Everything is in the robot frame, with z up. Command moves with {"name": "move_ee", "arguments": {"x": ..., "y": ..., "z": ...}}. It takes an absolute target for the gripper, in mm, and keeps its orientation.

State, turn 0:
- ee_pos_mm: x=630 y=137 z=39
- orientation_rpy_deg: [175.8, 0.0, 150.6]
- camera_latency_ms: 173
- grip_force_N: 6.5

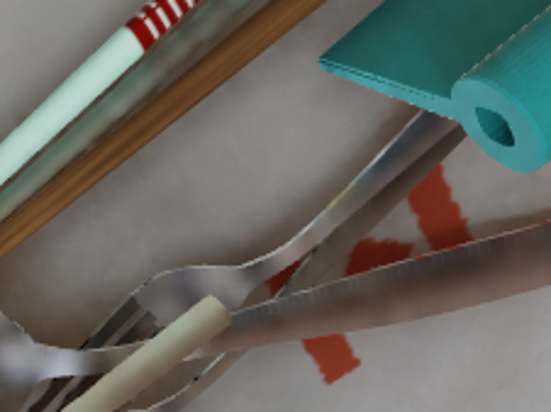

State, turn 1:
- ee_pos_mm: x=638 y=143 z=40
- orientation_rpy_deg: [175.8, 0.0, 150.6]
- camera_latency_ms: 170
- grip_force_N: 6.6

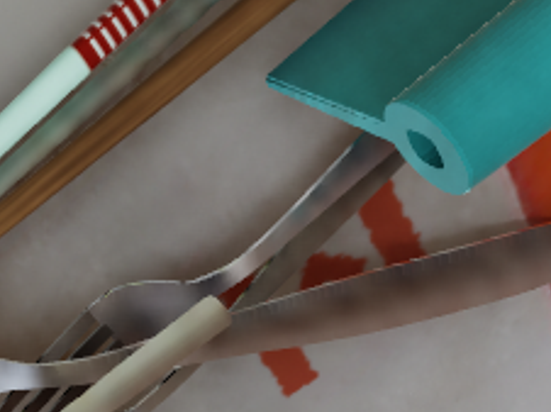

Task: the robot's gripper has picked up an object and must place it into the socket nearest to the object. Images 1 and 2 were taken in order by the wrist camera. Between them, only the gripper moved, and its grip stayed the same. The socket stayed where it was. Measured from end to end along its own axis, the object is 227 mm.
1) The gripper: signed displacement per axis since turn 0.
x=8 y=6 z=1
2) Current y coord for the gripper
143
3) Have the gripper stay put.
{"name": "move_ee", "arguments": {"x": 638, "y": 143, "z": 40}}
